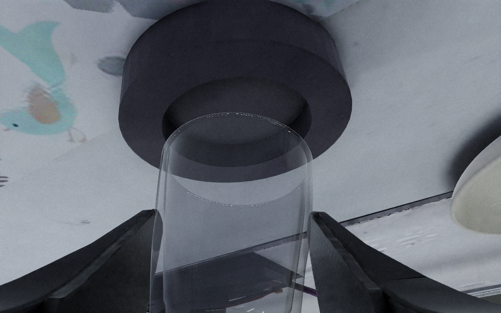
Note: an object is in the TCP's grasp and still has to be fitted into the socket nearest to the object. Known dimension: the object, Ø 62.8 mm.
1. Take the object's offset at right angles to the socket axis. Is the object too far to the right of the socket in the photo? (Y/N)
N

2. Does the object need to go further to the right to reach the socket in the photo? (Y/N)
Y

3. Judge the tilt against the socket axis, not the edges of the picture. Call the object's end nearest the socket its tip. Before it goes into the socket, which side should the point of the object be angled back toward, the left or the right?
It should be angled back toward the left.

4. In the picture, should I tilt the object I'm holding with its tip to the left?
Yes

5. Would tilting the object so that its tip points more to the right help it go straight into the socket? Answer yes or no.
no

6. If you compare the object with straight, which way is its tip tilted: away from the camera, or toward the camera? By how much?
Away from the camera, 8.2 degrees
